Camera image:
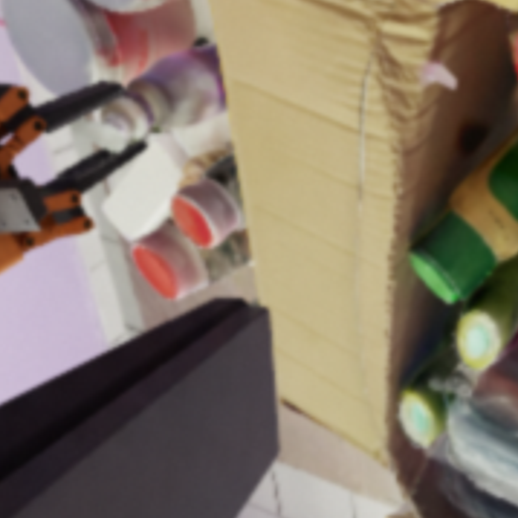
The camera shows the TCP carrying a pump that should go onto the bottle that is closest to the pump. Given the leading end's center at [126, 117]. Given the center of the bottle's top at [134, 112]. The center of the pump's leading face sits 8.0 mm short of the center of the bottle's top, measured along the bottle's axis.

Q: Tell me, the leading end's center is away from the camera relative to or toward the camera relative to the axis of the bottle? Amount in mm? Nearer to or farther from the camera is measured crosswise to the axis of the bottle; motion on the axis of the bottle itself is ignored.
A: Hard to tell from this view: somewhere between 3.0 mm toward and 10.0 mm away. A closer look or another angle would help.
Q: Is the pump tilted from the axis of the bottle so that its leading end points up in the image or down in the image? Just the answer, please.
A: Up
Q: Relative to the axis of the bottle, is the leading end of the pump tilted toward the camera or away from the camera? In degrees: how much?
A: 15.5 degrees away
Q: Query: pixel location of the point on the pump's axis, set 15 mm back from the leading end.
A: [116, 127]
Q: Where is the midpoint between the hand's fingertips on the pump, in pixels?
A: [123, 116]
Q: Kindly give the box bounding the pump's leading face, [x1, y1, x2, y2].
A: [103, 95, 148, 138]
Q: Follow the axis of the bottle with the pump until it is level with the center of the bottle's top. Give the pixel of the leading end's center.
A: [134, 113]
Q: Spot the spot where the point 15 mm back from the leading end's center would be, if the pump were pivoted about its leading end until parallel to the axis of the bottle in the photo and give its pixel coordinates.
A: [109, 123]
